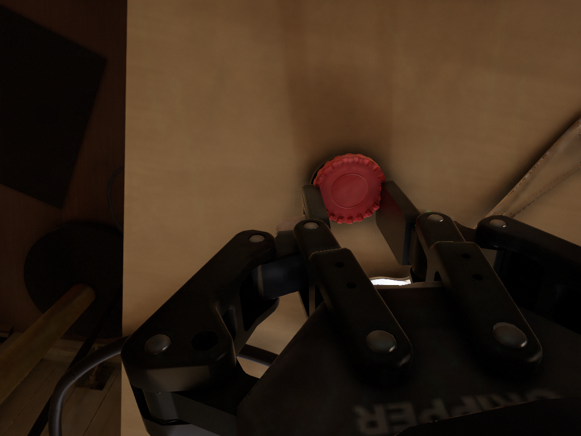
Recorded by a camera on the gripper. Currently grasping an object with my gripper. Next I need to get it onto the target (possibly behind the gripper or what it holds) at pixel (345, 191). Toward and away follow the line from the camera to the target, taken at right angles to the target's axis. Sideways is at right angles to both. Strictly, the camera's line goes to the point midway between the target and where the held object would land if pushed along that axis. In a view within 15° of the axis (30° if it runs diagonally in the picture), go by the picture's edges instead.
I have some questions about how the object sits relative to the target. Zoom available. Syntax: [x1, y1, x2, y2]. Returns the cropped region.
[260, 80, 430, 250]
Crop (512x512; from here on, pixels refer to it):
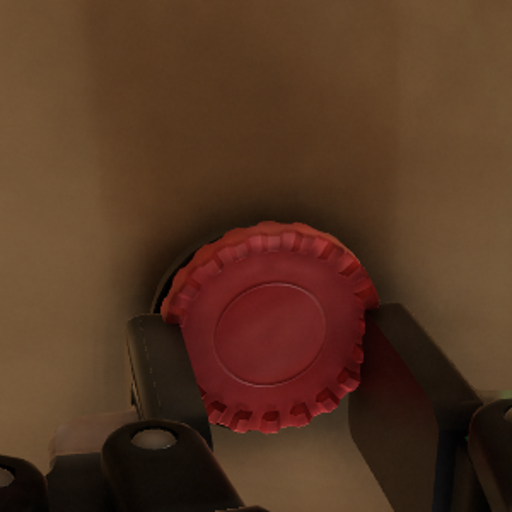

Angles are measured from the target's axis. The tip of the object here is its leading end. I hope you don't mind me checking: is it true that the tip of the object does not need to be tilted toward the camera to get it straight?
Yes

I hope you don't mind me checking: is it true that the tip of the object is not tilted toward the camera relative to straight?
No

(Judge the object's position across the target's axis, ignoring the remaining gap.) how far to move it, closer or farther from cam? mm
farther, 2.3 mm

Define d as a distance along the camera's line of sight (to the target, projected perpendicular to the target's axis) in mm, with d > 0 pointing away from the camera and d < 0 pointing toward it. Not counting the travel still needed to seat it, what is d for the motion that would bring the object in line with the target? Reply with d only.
2.3

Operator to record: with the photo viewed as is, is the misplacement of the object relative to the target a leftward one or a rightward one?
Rightward

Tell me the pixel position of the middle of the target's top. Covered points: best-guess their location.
[256, 335]

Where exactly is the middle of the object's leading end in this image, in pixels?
[265, 323]

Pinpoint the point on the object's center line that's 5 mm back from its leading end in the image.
[272, 337]

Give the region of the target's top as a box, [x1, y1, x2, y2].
[150, 229, 362, 433]

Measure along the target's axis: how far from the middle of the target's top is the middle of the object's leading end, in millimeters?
3.3 mm

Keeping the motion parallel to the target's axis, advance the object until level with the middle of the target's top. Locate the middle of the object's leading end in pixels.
[262, 316]
